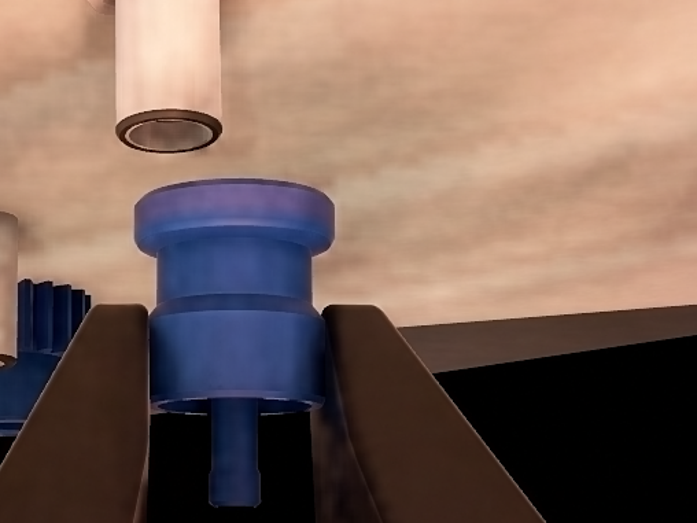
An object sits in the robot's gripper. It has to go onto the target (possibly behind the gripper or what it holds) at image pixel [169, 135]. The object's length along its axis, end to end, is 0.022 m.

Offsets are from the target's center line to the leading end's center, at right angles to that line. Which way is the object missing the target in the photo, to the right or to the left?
It's missing it to the right.
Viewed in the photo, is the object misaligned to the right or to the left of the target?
Right
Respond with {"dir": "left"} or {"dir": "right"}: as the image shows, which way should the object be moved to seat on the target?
{"dir": "left"}
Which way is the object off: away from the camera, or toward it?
toward
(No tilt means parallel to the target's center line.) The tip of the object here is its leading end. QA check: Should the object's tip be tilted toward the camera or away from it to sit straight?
The tip should be tilted 5° away from the camera.
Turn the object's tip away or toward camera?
away
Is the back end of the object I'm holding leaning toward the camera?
No.
